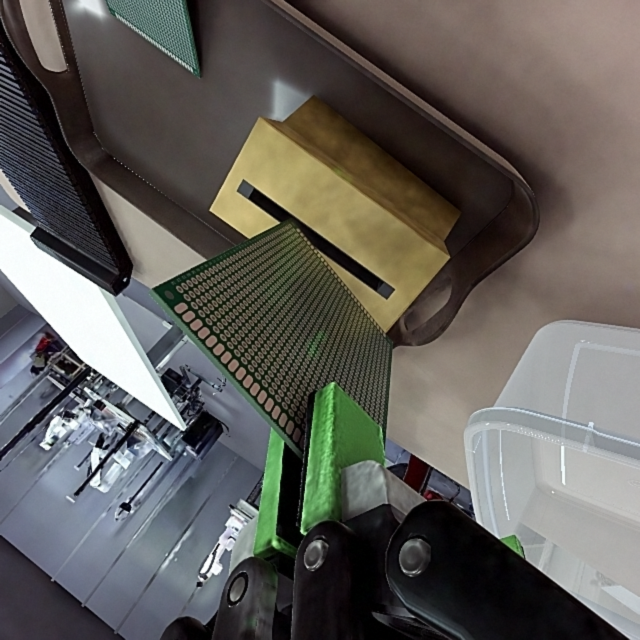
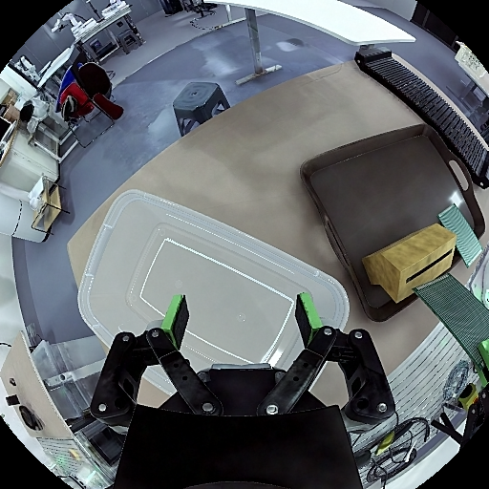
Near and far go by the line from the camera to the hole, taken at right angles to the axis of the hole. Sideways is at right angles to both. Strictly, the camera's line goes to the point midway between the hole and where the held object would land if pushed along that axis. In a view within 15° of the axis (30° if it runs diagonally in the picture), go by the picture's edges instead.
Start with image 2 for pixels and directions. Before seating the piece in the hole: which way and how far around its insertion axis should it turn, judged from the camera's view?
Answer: counterclockwise 15°
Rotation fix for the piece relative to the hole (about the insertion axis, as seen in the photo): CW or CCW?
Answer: CCW
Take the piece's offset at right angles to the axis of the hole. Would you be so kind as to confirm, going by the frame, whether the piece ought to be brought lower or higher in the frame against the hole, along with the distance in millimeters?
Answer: Higher, 14.6 mm
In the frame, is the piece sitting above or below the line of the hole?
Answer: Below
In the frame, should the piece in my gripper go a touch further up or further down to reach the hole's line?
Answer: up
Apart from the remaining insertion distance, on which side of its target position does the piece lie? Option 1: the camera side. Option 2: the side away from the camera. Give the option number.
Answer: 1
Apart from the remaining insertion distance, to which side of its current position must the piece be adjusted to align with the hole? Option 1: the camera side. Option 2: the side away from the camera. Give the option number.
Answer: 2
